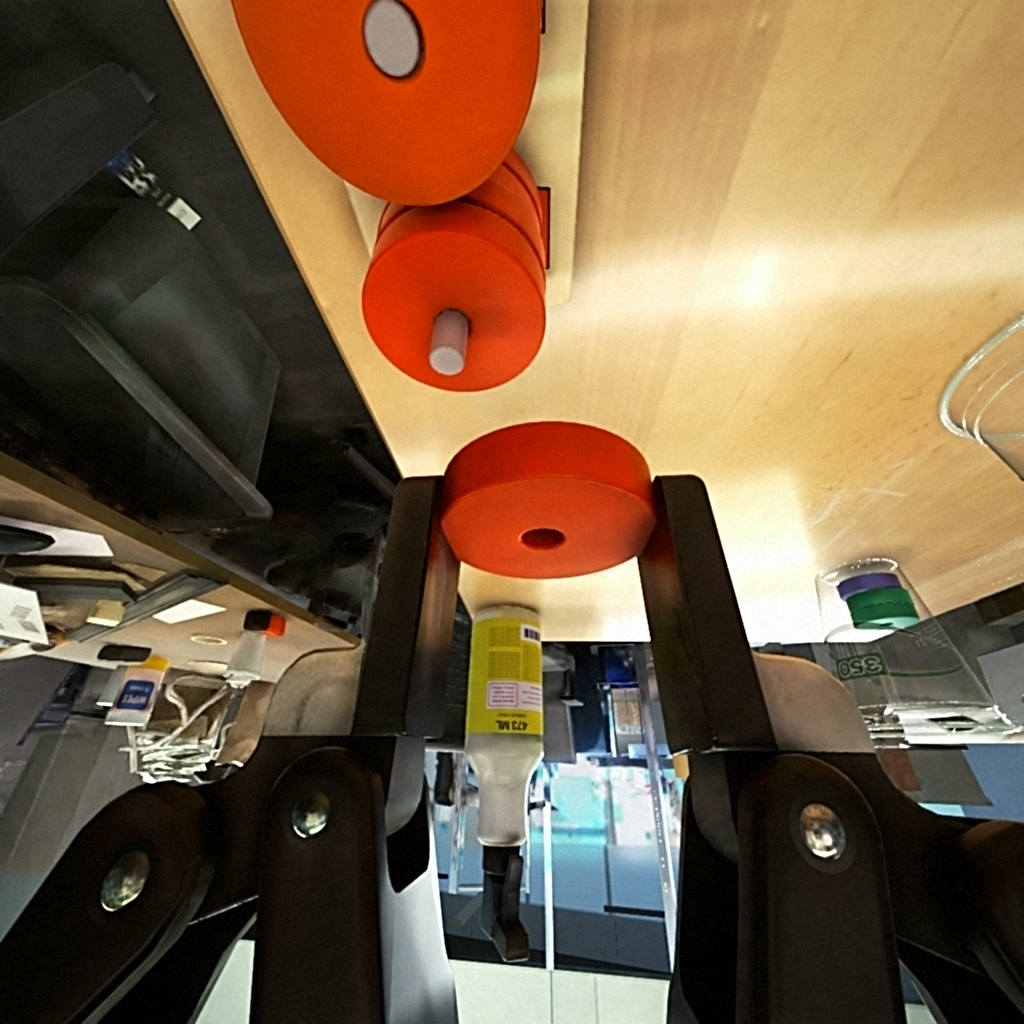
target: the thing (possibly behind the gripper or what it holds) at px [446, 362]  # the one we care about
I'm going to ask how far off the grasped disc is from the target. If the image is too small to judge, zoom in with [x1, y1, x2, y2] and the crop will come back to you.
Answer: [410, 260, 770, 620]
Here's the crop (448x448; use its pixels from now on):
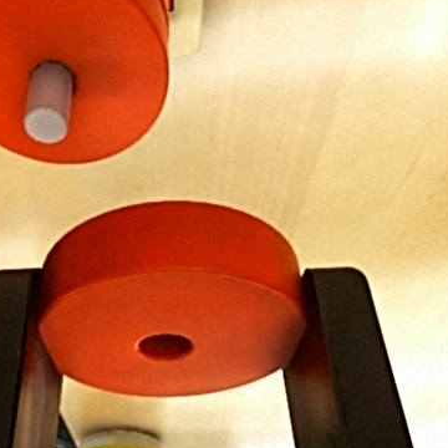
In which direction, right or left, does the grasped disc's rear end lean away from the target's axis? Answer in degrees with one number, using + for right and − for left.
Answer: 0
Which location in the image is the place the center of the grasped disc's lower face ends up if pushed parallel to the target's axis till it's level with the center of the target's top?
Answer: (164, 168)
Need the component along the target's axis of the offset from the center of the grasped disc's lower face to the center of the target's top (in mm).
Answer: 23.3 mm
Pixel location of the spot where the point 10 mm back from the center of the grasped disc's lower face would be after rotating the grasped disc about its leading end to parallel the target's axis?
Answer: (169, 346)
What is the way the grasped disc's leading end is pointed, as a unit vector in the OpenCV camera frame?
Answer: [0.01, -0.86, 0.51]
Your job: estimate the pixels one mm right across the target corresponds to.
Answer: 6.5
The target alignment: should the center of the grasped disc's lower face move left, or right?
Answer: Left
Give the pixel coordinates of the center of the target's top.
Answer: (45, 127)
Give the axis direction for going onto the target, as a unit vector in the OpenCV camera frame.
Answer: [0.02, -0.87, 0.50]
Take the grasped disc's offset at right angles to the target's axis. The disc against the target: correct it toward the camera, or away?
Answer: toward the camera
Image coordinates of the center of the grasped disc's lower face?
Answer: (167, 285)
